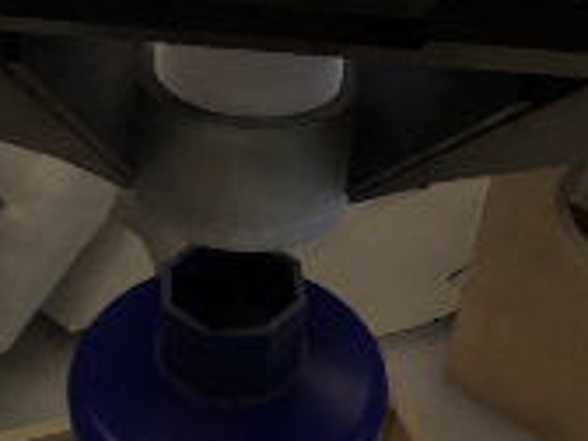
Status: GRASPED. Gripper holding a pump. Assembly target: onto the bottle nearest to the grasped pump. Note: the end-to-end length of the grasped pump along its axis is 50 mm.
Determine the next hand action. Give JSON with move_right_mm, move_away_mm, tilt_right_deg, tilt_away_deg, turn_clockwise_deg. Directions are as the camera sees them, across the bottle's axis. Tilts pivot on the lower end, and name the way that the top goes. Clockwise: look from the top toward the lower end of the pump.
{"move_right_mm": -0.6, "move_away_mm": 2.9, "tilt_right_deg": -1, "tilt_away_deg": -4, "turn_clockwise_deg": 0}
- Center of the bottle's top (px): (233, 283)
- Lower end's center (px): (241, 187)
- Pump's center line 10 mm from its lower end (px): (246, 119)
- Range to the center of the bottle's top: 14.7 cm
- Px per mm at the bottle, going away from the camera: 4.8
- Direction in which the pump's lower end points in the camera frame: [-0.10, 0.78, 0.62]
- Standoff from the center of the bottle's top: 20.0 mm
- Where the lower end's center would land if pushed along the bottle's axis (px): (236, 297)
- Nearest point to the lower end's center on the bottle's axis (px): (237, 173)
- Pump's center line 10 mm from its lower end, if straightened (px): (244, 123)
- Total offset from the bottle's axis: 3.0 mm
